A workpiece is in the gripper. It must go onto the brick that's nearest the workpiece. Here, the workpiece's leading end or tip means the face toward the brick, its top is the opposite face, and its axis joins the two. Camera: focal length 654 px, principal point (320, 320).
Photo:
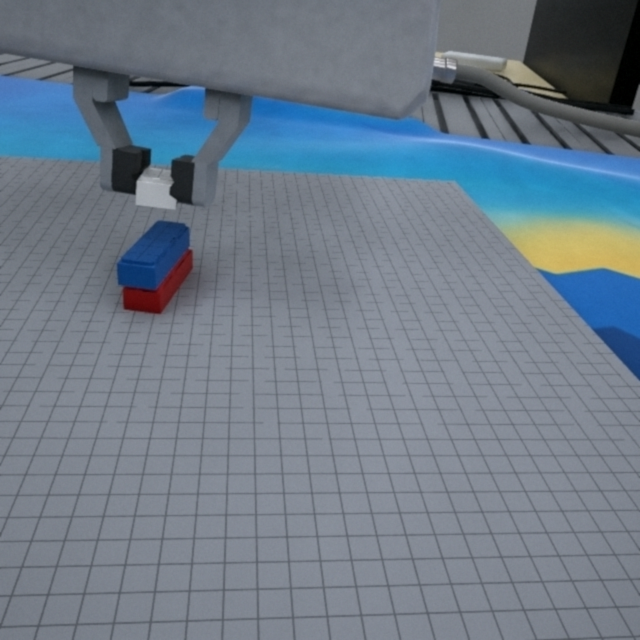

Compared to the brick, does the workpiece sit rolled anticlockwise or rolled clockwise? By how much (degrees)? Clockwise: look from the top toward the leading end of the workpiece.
anticlockwise, 13°

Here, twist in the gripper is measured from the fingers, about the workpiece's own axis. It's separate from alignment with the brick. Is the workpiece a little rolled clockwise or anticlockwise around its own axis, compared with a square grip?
anticlockwise

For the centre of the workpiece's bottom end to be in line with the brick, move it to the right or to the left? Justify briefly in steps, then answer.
Leading end at (158, 201), brick at (155, 239)
Gap along the axis ≈ 16.0 mm
Pushed straight on, it lands at (159, 236)
Its miss has a component of 4.4 px to the right
Scale that way ≈ 2.4 px/mm
Offset = 4.4 / 2.4 = 1.8 mm
So: left

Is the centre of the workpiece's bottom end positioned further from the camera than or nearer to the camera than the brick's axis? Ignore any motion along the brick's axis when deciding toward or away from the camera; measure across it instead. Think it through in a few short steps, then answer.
Leading end at (158, 201), brick at (155, 239)
Gap along the axis ≈ 16.0 mm
Pushed straight on, it lands at (159, 236)
Its miss has a component of 2.3 px further from the camera
Scale that way ≈ 0.89 px/mm
Offset = 2.3 / 0.89 = 2.6 mm
So: further

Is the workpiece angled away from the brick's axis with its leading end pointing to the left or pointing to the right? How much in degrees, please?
left, 5°

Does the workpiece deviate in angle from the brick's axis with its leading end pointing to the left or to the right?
left

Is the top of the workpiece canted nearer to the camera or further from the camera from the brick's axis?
further

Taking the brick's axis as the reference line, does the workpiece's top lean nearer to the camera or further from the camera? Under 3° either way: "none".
further

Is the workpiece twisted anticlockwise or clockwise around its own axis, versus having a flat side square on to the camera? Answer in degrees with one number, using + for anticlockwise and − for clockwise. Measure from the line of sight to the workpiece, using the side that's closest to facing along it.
-5

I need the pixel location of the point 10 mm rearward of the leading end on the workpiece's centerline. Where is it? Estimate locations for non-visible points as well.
(160, 177)

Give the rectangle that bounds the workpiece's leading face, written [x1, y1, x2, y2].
[135, 192, 179, 209]

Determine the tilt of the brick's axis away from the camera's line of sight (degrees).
68°

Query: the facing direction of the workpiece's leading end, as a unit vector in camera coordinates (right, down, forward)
[-0.15, 0.92, 0.36]

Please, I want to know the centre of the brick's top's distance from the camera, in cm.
29.0 cm

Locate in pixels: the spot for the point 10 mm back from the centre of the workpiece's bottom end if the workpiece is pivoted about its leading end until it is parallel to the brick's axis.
(157, 177)

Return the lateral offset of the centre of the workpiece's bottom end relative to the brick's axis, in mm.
3.2 mm

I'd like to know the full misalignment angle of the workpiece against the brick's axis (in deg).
8°
